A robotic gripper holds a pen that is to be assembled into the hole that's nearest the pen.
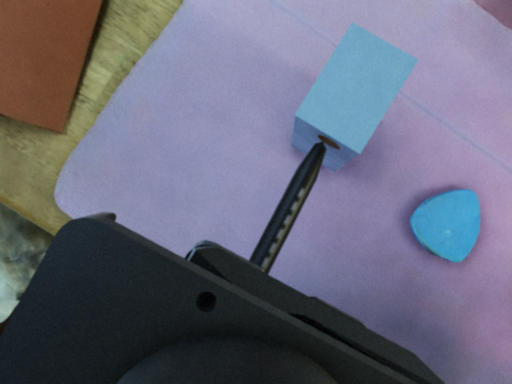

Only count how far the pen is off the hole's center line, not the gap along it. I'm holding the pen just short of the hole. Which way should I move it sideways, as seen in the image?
Right.
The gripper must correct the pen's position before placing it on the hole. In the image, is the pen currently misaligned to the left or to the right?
To the left
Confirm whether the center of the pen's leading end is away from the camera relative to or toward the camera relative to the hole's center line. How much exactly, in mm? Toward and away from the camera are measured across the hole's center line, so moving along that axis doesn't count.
Hard to tell from this view: probably between 9.0 mm toward and 1.0 mm away. A closer look or another angle would help.
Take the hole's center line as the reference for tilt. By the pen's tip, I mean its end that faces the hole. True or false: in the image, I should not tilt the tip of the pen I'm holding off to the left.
True
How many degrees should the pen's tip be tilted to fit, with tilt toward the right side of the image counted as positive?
4°
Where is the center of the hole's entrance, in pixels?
(328, 142)
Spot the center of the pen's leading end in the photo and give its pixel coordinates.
(323, 141)
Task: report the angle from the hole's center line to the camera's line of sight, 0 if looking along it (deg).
78 deg
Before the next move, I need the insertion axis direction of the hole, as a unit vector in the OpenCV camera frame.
[0.53, -0.85, 0.01]
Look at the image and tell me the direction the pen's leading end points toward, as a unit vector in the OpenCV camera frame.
[0.46, -0.88, 0.09]
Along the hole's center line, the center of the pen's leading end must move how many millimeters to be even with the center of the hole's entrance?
1.4 mm
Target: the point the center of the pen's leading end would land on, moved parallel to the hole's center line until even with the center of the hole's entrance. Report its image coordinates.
(324, 138)
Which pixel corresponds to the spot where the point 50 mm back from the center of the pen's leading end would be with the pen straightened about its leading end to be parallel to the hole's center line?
(265, 233)
